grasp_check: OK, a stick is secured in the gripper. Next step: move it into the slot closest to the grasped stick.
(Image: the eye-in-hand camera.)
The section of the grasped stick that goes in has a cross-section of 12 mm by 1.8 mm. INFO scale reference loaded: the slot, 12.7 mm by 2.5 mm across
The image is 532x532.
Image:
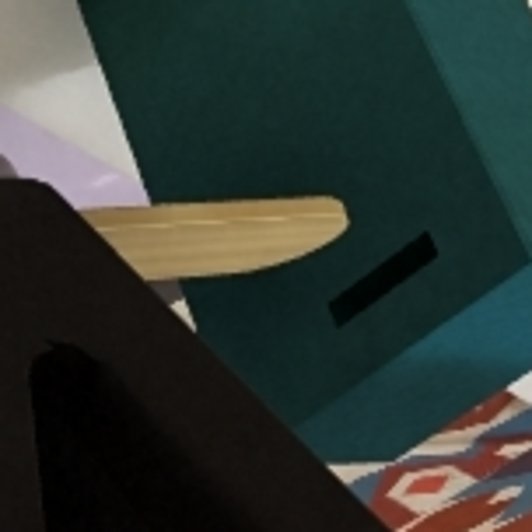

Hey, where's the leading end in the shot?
(326, 232)

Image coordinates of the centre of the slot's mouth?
(381, 280)

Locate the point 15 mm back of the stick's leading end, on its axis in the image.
(189, 241)

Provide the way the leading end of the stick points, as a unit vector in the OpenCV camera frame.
[0.77, 0.07, 0.64]

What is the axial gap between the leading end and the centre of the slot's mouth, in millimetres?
9.9 mm

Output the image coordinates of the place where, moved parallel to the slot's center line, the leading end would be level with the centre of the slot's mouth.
(400, 240)

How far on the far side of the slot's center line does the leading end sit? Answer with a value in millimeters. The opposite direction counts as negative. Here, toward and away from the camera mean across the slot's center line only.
-1.8

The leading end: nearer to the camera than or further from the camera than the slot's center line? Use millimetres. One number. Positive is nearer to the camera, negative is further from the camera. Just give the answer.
+1.8

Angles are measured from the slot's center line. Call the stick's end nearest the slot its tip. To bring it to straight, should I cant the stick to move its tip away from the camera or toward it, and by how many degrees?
Tip away from the camera, 4°

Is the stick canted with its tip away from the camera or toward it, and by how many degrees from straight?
Tip toward the camera, 4°

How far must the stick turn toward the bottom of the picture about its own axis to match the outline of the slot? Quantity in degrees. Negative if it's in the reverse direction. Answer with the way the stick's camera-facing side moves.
-8

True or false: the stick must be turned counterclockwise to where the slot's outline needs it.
True

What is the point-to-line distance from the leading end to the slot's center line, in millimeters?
3.9 mm
